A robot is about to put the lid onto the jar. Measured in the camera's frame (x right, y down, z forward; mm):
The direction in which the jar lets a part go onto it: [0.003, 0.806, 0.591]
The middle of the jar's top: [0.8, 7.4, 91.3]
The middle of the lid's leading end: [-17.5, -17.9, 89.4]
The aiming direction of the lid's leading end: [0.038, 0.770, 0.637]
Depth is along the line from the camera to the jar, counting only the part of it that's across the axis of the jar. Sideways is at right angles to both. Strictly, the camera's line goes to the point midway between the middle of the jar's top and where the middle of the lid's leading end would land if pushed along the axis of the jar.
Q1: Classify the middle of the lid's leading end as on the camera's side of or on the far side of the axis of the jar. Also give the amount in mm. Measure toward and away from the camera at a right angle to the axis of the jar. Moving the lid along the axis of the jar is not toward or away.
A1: Far side, 15.3 mm

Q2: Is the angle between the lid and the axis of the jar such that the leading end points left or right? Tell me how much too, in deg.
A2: Right, 2 degrees

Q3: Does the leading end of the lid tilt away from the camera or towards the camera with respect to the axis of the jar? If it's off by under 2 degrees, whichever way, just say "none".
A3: Away

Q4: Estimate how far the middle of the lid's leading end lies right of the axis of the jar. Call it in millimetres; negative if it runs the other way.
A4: -16.6
